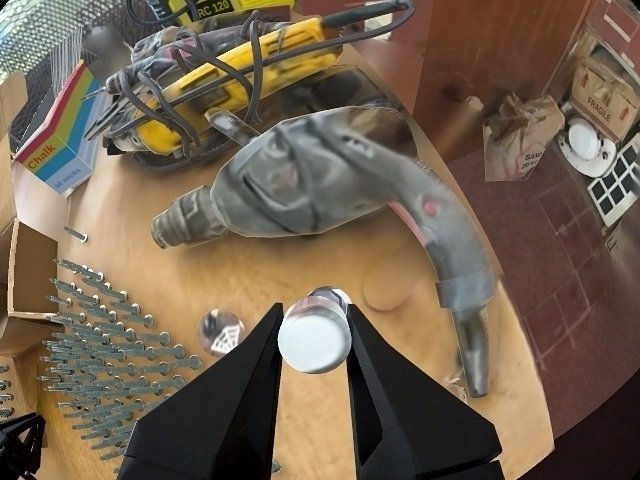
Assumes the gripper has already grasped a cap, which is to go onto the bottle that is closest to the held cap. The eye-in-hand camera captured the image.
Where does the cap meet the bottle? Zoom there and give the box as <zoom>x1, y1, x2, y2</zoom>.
<zoom>250, 240, 410, 400</zoom>
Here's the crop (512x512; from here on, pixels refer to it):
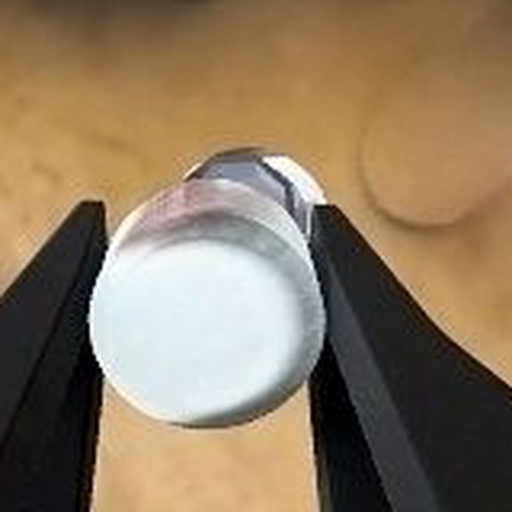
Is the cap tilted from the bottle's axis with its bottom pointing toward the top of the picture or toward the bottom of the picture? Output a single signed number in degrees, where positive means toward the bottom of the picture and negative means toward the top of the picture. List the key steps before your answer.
Bottom at (208, 278)
20 mm back along its center line: (206, 331)
If it were straight, that would be at (187, 269)
The difference has a component of 61.4 px toward the bottom of the picture
At about 9.1 px/mm, that's 61.4 / 9.1 = 6.7 mm
Its top leans asin(6.7 / 20) = 20° that way, so its bottom points toward the top of the picture
Final answer: -20
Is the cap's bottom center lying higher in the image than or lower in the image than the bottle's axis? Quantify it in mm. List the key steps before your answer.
Bottom at (208, 278), bottle at (236, 211)
Gap along the axis ≈ 38.1 mm
Pushed straight on, it lands at (234, 289)
Its miss has a component of 78.5 px toward the bottom of the picture
Scale that way ≈ 5.65 px/mm
Offset = 78.5 / 5.65 = 13.9 mm
Final answer: Lower, 13.9 mm
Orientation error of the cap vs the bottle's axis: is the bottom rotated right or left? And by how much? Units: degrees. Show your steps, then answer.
Bottom at (208, 278)
20 mm back along its center line: (206, 331)
If it were straight, that would be at (187, 269)
The difference has a component of 17.7 px right
At about 9.21 px/mm, that's 17.7 / 9.21 = 1.9 mm
Its top leans asin(1.9 / 20) = 5° that way, so its bottom points left
Final answer: Left, 5°
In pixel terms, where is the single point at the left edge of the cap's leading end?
(105, 280)
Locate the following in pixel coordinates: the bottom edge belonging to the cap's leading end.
(209, 373)
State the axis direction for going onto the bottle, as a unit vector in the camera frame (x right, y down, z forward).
[0.10, 0.36, 0.93]
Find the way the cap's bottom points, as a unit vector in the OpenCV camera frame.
[0.00, 0.03, 1.00]
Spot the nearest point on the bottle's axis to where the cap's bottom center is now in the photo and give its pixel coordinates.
(212, 175)
